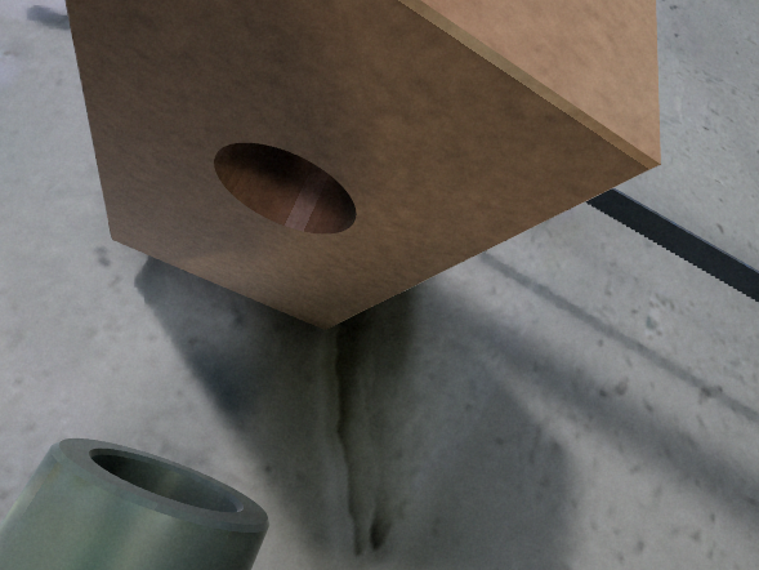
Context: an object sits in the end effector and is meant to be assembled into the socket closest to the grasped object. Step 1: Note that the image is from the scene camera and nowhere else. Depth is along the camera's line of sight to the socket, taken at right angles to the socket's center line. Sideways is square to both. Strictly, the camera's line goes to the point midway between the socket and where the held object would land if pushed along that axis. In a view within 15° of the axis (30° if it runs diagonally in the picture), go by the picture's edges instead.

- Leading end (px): [169, 479]
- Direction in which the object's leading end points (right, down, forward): [0.34, -0.82, 0.45]
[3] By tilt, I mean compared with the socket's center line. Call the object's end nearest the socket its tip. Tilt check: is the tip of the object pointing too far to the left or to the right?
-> right
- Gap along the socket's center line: 42.2 mm
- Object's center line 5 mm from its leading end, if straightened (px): [144, 532]
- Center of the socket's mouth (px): [285, 193]
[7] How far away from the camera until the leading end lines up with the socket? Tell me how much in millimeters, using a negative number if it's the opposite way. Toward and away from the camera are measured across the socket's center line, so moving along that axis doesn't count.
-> +8.3
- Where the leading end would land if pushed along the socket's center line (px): [311, 178]
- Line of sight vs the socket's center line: 62.5 degrees
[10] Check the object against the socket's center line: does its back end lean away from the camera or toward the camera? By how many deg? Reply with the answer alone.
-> Away, 5.2 degrees
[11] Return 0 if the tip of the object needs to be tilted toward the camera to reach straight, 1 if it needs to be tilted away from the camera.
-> 1
